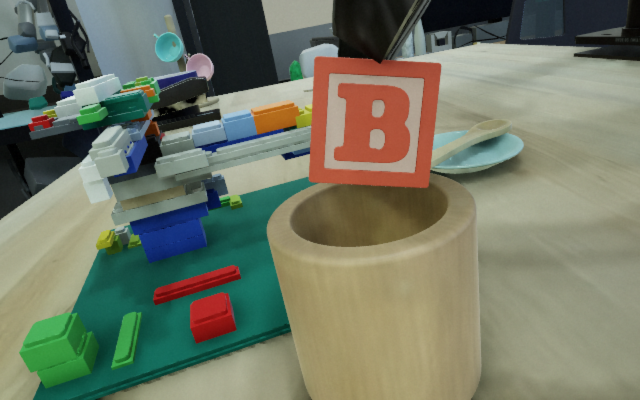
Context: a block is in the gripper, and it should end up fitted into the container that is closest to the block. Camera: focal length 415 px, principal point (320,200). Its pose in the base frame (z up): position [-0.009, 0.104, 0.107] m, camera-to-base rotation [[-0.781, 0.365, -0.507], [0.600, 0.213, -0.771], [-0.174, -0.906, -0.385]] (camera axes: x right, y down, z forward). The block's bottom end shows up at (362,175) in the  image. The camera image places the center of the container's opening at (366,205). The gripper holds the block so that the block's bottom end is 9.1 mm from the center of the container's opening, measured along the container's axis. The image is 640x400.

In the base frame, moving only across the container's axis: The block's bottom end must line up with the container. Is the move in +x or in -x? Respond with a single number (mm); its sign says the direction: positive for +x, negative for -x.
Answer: 0.0
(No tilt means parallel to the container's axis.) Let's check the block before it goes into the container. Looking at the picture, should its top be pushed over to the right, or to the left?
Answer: Left
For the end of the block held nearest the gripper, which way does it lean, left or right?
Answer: right
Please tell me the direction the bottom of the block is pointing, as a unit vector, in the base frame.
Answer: [0.29, 0.02, -0.96]
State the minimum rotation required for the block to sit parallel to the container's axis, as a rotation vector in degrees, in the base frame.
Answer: [-1, 17, 0]
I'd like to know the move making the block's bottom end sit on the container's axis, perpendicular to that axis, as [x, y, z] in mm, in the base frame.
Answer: [0.0, 0.0, 0.0]
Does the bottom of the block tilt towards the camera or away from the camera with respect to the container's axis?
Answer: towards
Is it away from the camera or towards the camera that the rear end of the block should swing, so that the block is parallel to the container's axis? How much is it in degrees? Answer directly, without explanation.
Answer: towards, 12°
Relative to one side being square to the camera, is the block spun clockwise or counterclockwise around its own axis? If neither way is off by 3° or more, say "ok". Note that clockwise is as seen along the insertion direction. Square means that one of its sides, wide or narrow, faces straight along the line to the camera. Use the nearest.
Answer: counterclockwise
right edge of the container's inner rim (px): (446,194)
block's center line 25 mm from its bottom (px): (369,81)
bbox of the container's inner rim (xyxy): [290, 176, 447, 245]
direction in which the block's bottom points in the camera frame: [-0.05, 0.98, 0.21]
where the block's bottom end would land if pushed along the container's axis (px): (366,205)
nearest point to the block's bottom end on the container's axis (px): (362,175)
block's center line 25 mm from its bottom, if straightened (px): (348,83)
